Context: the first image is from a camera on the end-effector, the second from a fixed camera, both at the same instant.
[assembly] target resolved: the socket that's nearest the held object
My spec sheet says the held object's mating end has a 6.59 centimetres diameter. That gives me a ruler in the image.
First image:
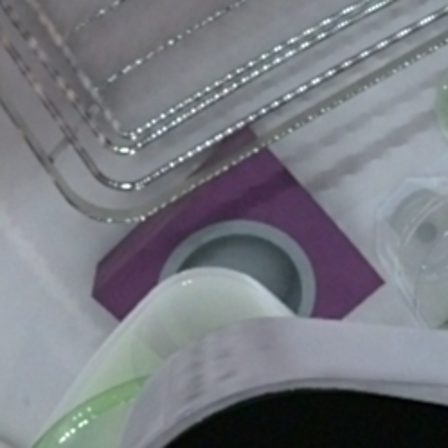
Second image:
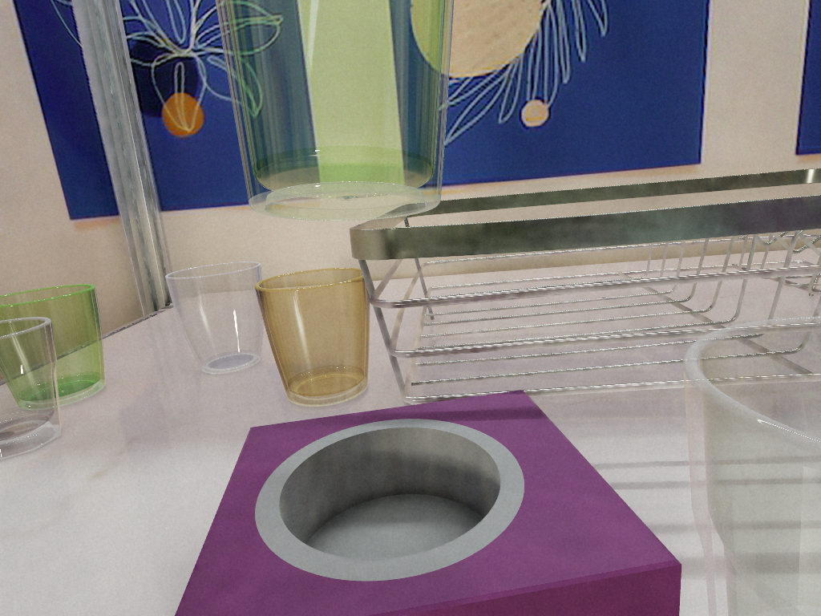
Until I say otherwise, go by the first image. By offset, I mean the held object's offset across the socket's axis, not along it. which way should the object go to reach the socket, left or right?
right
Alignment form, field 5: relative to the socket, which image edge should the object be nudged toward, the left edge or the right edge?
Right edge
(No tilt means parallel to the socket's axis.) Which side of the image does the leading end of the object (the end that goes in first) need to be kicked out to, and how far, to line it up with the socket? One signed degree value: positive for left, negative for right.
2°
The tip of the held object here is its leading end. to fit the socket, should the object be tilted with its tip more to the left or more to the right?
left
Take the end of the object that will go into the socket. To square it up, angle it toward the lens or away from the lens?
Toward the lens
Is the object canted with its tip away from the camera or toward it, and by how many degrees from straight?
Tip away from the camera, 11°
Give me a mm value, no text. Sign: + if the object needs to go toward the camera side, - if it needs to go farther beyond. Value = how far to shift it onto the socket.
-22.0
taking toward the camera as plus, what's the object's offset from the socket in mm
+22.0 mm
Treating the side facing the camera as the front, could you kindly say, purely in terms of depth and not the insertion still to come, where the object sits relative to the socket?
In front of it
